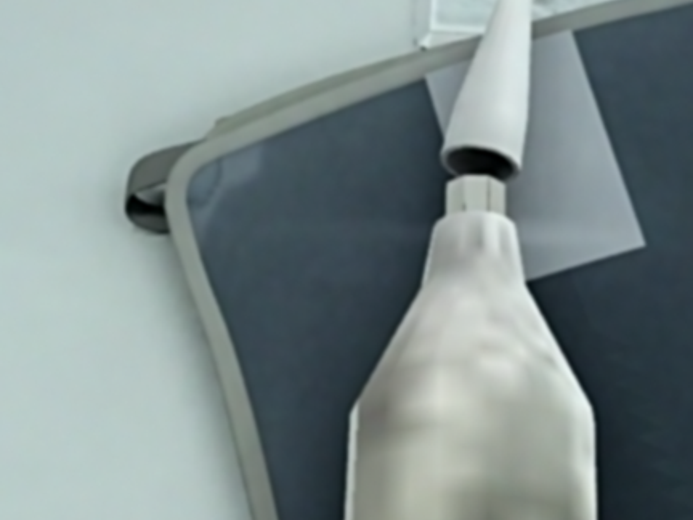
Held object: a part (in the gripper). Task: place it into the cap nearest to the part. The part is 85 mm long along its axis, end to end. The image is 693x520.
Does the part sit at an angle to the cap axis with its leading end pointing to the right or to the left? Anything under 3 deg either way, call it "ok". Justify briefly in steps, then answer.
Leading end at (475, 189)
50 mm back along its center line: (471, 434)
If it were straight, that would be at (423, 431)
The difference has a component of 47.2 px to the right
At about 5.57 px/mm, that's 47.2 / 5.57 = 8.5 mm
Its rear end leans asin(8.5 / 50) = 10° that way, so its leading end points to the left
Answer: Left
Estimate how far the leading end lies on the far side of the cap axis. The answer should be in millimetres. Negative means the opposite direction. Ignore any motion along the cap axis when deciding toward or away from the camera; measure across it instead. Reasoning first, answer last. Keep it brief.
Leading end at (475, 189), cap at (479, 164)
Gap along the axis ≈ 5.0 mm
Pushed straight in, it lands at (480, 166)
Its miss has a component of 1.7 px further from the camera
Scale that way ≈ 2.4 px/mm
Offset = 1.7 / 2.4 = 0.7 mm
Answer: 0.7
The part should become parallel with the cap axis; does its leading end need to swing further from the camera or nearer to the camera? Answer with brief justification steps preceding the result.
If it were straight, the part would be seen about 63° from end-on
It's seen about 61° from end-on
Its rear end leans 63 - 61 = 2° nearer to the camera, so its leading end points further from the camera
Answer: Nearer
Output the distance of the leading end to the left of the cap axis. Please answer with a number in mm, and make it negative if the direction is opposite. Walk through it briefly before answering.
Leading end at (475, 189), cap at (479, 164)
Gap along the axis ≈ 5.0 mm
Pushed straight in, it lands at (480, 166)
Its miss has a component of 0.8 px to the right
Scale that way ≈ 5.12 px/mm
Offset = 0.8 / 5.12 = 0.2 mm
Answer: -0.2
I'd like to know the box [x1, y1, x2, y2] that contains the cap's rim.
[446, 147, 513, 181]
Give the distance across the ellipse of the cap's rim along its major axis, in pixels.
68
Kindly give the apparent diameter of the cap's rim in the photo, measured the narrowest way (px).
32
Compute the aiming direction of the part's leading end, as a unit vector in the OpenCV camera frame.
[0.06, -0.92, 0.38]
